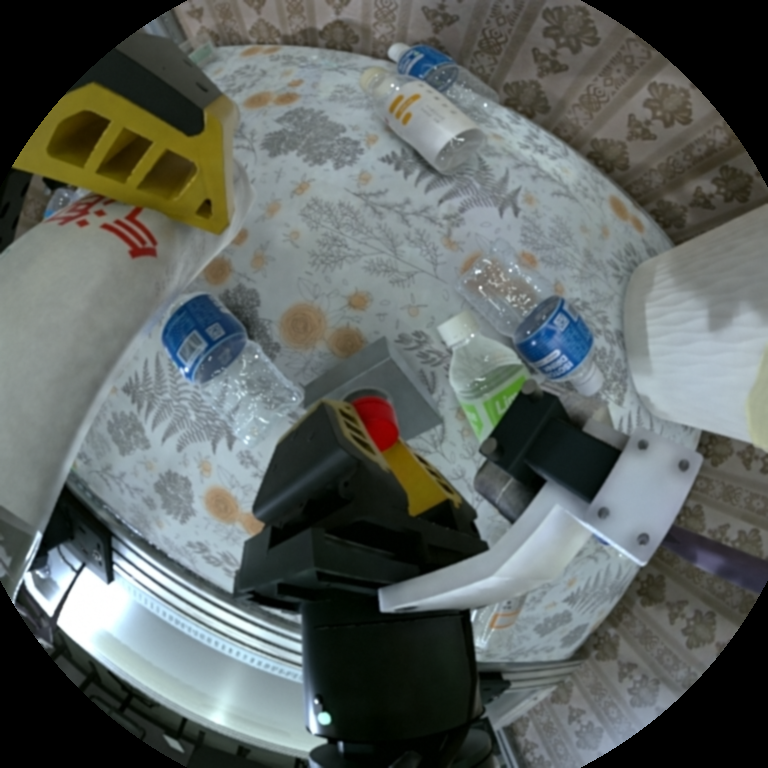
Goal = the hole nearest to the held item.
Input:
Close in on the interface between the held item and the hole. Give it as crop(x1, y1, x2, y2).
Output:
crop(280, 320, 440, 480)
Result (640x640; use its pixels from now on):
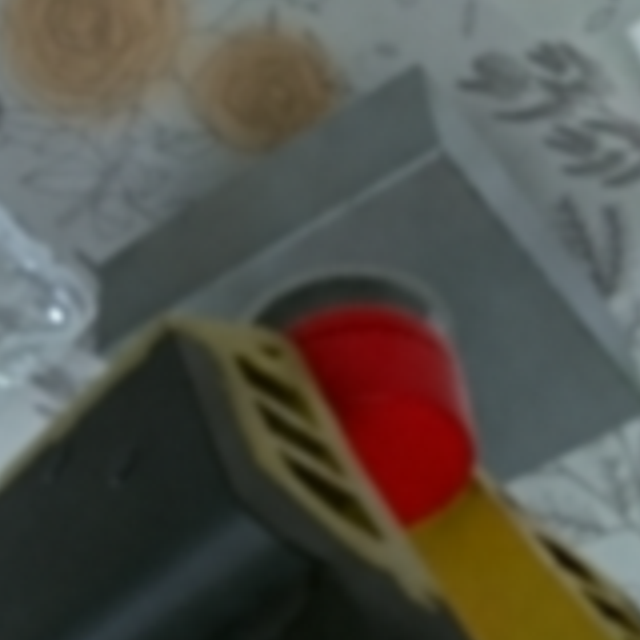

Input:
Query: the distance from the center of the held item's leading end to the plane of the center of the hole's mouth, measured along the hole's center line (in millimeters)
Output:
19.5

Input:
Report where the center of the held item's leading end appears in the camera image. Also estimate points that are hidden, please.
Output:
(354, 385)

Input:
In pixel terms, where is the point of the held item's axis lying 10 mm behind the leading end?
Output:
(361, 437)

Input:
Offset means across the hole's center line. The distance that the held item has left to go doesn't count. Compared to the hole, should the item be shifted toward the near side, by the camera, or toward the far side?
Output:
Toward the far side, 12.9 mm.

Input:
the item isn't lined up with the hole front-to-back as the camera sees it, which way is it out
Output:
forward, toward the camera

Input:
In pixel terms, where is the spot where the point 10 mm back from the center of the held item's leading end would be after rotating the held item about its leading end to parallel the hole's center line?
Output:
(362, 440)

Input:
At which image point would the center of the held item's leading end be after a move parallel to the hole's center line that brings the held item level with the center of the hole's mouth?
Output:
(340, 290)

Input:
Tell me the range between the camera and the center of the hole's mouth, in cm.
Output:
19.0 cm

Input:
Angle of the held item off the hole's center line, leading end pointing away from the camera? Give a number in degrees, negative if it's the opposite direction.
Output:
4

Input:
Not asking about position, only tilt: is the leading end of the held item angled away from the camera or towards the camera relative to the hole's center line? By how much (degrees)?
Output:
4° away

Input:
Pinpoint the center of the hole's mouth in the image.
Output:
(343, 348)

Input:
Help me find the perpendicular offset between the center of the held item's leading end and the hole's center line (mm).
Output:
12.9
